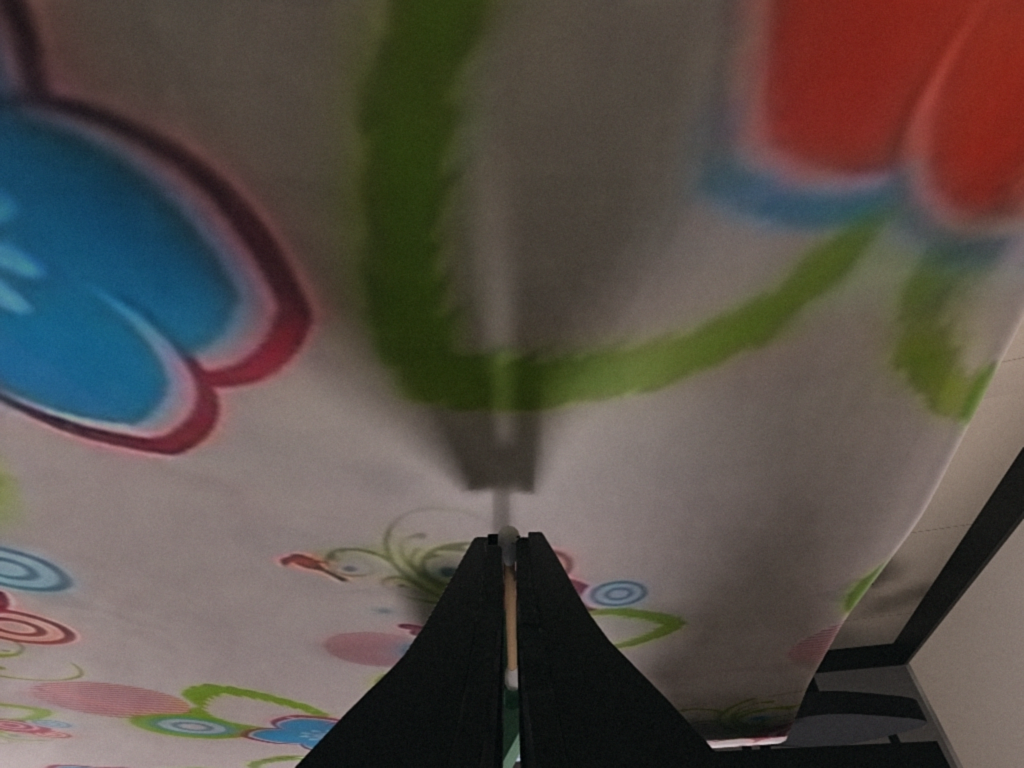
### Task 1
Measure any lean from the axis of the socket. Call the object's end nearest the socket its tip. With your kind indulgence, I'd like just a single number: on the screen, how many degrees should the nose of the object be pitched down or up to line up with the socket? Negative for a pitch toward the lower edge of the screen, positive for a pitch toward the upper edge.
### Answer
+7°

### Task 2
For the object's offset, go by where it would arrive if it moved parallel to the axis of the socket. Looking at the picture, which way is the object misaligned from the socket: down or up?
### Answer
Up

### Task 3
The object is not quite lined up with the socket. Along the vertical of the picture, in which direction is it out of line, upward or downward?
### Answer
Upward
